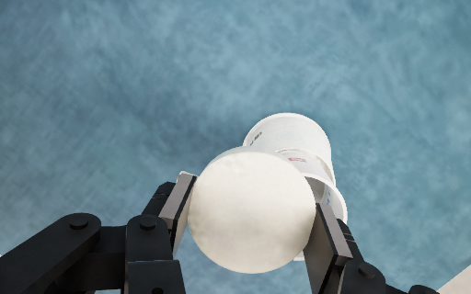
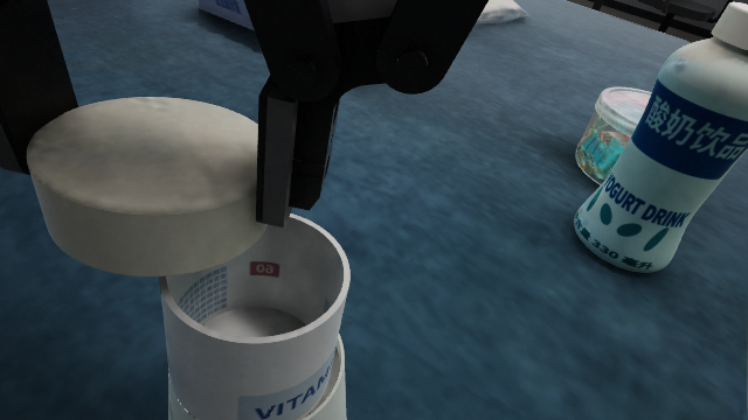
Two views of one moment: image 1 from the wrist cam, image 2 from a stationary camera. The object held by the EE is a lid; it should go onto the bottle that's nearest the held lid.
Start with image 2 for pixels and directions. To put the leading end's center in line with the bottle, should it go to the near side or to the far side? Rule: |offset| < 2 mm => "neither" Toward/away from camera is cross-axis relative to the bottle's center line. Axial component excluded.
near side
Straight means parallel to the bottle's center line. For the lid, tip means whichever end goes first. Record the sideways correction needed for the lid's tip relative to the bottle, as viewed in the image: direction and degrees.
Right, 2°
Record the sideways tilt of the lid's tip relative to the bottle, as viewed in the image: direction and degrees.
Left, 2°
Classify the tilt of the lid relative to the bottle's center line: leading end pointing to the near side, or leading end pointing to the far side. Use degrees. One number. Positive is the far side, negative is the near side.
-3
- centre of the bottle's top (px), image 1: x=298, y=218
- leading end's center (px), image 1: x=250, y=199
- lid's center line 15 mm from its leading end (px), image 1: x=251, y=211
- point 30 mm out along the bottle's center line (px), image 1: x=309, y=250
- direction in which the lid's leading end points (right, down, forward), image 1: [0.03, -0.18, 0.98]
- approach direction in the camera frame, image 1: [0.05, -0.23, 0.97]
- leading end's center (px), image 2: x=167, y=206
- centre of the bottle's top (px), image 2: x=259, y=265
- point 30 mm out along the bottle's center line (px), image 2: x=264, y=172
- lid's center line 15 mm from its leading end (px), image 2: x=164, y=157
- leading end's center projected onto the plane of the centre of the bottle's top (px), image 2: x=169, y=228
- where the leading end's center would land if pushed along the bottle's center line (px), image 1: x=250, y=193
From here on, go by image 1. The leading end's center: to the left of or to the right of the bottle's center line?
left
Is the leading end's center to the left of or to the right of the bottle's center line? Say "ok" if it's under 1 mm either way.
left
